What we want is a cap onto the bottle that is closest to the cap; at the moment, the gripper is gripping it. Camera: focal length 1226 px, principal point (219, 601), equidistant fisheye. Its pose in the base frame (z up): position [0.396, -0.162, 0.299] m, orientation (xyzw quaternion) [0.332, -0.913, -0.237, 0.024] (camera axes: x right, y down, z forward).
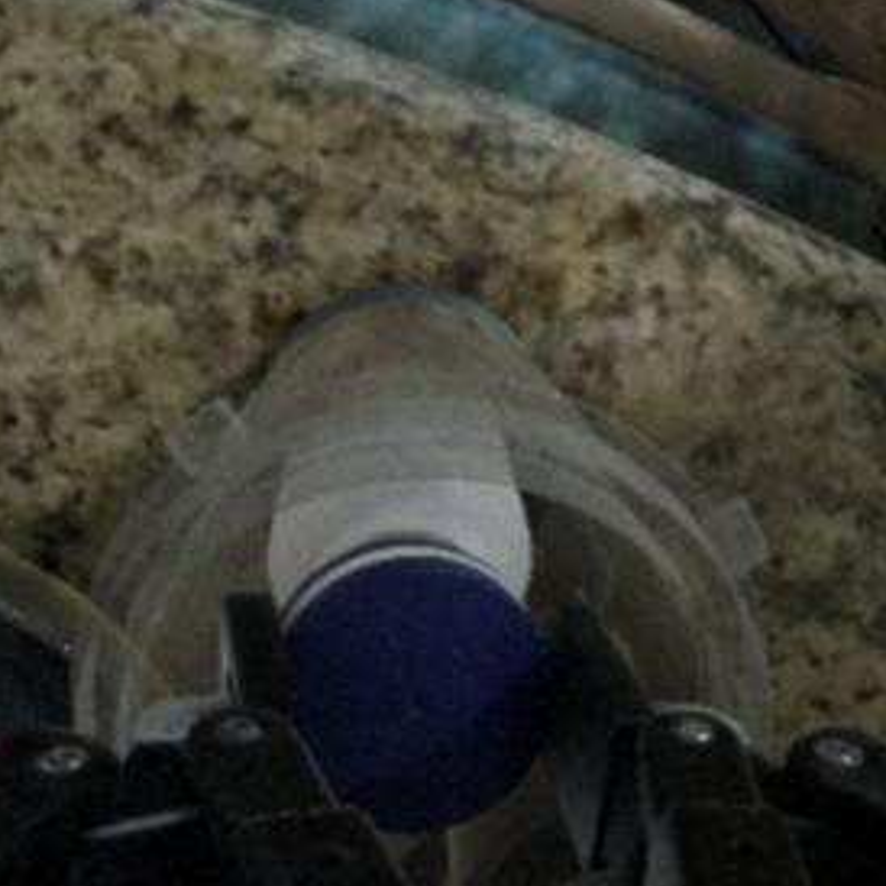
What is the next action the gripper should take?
Swing the cap's back end 8° left and 9° farther from the camera, pivoting on its leading end. Shift the cap 9 mm farther from the camera. Then push it straight on.

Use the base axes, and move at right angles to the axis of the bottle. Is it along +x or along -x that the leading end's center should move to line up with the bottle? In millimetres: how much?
7 mm -x

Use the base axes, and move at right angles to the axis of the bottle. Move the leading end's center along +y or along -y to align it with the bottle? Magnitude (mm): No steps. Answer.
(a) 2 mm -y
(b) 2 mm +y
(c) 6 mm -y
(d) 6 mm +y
d

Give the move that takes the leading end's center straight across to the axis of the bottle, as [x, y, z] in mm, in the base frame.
[-6.5, 5.9, 0.0]

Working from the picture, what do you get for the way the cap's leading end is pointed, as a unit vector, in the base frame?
[-0.01, 0.21, -0.98]
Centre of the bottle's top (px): (402, 612)
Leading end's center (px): (401, 672)
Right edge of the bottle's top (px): (494, 608)
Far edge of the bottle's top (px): (405, 691)
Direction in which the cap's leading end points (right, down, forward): [-0.01, -0.29, 0.96]
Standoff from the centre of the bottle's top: 36 mm
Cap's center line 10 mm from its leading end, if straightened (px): (403, 709)
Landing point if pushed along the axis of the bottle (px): (397, 566)
